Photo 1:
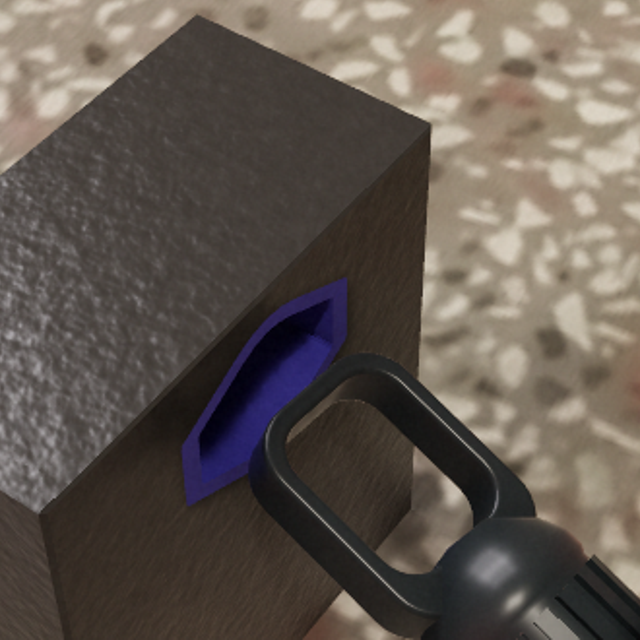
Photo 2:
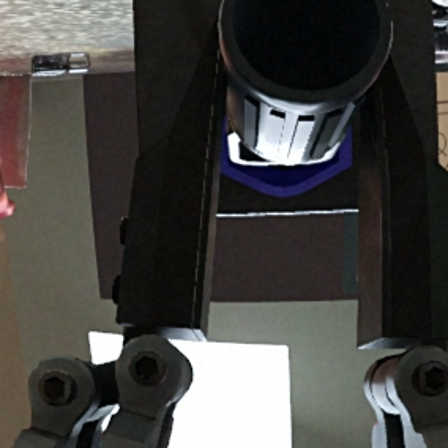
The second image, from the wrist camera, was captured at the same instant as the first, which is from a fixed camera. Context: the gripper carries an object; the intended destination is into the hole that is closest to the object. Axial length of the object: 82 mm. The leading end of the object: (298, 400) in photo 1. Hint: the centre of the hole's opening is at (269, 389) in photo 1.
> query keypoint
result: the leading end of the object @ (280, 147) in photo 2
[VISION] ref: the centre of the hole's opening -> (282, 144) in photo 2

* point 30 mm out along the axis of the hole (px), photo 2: (279, 157)
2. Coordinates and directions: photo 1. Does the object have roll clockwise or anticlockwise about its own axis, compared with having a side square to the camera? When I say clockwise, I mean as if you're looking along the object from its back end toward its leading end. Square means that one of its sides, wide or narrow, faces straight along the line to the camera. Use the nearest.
clockwise
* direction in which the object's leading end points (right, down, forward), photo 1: [-0.71, -0.68, 0.19]
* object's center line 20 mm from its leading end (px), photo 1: (397, 498)
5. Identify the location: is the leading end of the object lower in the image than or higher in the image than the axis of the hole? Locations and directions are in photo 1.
higher
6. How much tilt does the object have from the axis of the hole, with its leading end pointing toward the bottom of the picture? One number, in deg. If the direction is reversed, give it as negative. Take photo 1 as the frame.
-15.0
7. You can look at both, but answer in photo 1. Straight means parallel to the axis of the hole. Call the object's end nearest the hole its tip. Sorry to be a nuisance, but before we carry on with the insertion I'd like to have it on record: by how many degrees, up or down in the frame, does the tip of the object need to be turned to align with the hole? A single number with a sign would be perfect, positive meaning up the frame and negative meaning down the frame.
-15.0°
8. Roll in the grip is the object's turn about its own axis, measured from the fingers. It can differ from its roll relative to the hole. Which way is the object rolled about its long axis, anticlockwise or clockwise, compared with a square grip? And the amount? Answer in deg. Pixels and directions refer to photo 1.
4.4 degrees anticlockwise
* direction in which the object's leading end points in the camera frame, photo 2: [0.01, 0.33, 0.94]
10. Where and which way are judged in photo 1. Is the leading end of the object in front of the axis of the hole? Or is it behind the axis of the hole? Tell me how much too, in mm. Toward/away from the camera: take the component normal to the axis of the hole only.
0 mm
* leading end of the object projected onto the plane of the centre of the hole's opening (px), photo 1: (271, 385)
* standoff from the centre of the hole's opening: 5 mm
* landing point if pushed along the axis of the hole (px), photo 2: (280, 145)
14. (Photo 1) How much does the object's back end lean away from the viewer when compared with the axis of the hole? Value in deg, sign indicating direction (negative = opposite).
13.9
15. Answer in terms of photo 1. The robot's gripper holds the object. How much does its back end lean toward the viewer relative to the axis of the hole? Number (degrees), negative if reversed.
-13.9
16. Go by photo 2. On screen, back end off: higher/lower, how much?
Higher, 19.9°
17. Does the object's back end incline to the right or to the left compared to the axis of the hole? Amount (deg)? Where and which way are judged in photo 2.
4.4 degrees right
